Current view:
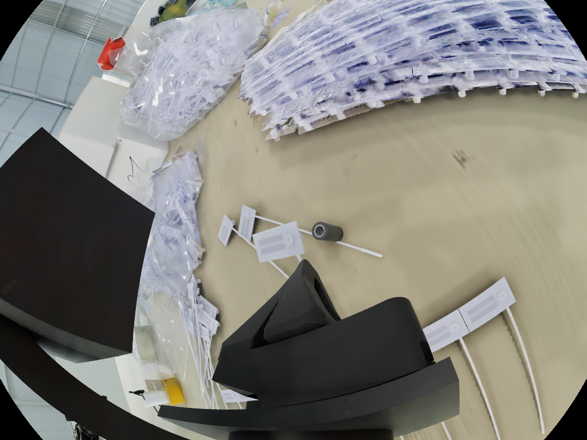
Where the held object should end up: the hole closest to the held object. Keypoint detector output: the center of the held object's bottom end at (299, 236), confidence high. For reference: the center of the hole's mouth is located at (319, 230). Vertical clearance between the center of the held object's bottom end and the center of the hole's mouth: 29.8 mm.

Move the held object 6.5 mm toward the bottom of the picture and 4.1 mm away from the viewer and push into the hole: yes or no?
No. That move goes the wrong way. Tilt the held object's tail end 13.4° toward the top of the picture and 5.1° away from the viewer, pivoting on its leading end. Move the held object 6.5 mm toward the top of the picture and 4.1 mm away from the viewer. Then push it straight in.
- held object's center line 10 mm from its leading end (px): (290, 239)
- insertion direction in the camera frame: [0.61, 0.14, 0.78]
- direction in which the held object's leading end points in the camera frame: [0.56, -0.10, 0.82]
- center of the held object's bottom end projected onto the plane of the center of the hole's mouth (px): (322, 240)
